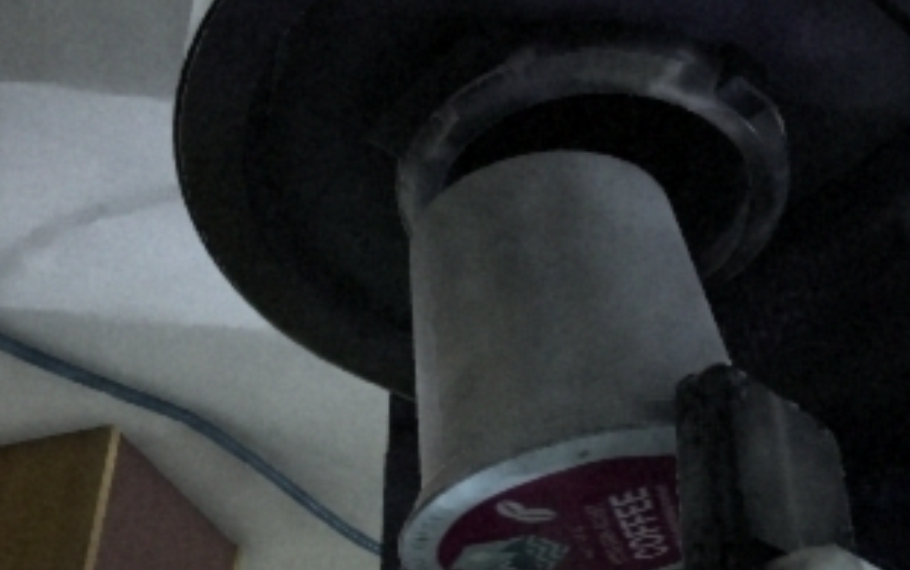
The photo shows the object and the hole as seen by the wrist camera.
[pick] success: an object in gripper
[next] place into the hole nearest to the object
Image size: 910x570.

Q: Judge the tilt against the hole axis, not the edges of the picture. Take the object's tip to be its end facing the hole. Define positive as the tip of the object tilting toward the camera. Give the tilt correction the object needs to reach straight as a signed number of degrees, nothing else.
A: -7
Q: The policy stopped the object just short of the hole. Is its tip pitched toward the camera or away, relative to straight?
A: Its tip is pitched toward the camera.
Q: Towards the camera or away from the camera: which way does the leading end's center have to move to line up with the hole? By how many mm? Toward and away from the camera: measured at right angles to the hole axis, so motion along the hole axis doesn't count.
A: away, 3 mm
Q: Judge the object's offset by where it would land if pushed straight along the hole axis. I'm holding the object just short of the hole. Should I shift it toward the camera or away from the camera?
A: I should shift it away from the camera.
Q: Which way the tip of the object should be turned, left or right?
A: It should be turned to the right.
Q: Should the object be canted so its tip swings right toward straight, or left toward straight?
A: Right
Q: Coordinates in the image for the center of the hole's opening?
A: (597, 216)
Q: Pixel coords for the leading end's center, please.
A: (541, 235)
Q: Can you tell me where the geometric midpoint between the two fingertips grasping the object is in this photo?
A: (597, 483)
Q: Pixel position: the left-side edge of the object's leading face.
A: (410, 257)
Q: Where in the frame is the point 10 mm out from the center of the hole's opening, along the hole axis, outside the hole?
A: (602, 268)
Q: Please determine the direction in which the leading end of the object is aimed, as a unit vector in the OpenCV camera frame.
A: [-0.20, -0.86, 0.47]
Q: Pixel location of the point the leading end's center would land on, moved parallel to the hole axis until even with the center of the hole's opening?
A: (539, 207)
